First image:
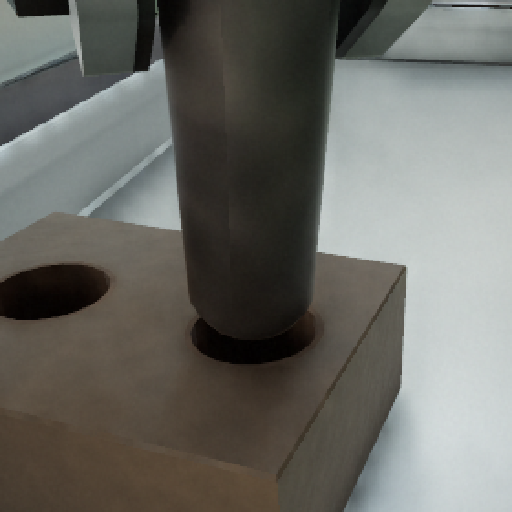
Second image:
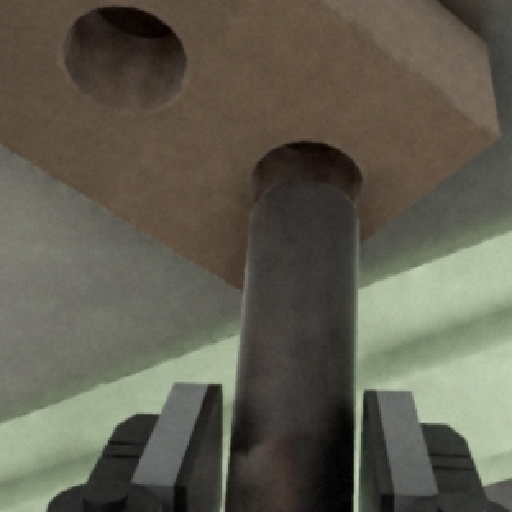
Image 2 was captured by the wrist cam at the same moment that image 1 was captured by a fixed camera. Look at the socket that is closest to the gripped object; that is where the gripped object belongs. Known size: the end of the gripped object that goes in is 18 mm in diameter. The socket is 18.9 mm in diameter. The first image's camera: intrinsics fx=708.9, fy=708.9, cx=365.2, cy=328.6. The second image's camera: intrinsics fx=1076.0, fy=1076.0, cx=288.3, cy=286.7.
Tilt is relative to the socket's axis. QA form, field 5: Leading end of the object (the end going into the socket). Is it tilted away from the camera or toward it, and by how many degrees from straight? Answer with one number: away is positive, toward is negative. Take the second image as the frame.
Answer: -16°

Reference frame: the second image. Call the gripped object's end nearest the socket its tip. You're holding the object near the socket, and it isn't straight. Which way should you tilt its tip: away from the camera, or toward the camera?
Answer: away
